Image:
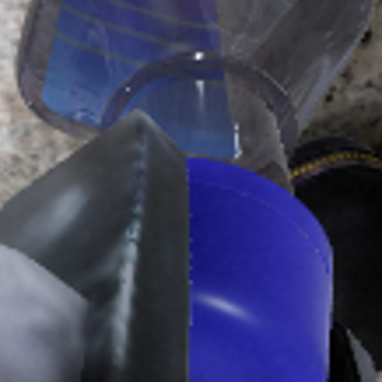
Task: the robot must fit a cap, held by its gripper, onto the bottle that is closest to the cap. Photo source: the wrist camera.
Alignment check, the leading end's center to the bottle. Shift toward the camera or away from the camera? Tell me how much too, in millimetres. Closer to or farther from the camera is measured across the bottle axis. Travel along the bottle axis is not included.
5 mm away
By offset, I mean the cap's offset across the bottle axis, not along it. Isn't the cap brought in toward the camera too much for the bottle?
Yes
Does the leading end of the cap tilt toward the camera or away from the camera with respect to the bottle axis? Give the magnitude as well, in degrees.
2° away
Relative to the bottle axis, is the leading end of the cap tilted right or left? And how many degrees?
14° right
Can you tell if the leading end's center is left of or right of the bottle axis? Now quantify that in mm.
1 mm left
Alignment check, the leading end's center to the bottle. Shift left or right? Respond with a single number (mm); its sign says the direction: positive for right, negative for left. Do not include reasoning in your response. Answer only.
1
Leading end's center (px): [202, 251]
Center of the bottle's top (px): [203, 207]
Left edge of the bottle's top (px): [114, 214]
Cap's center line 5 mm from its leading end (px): [194, 284]
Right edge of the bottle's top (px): [295, 200]
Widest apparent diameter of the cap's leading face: 256 px
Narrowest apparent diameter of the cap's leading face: 168 px
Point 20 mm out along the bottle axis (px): [215, 332]
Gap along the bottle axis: 12 mm
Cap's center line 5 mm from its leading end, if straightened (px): [204, 285]
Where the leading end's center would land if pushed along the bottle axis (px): [196, 180]
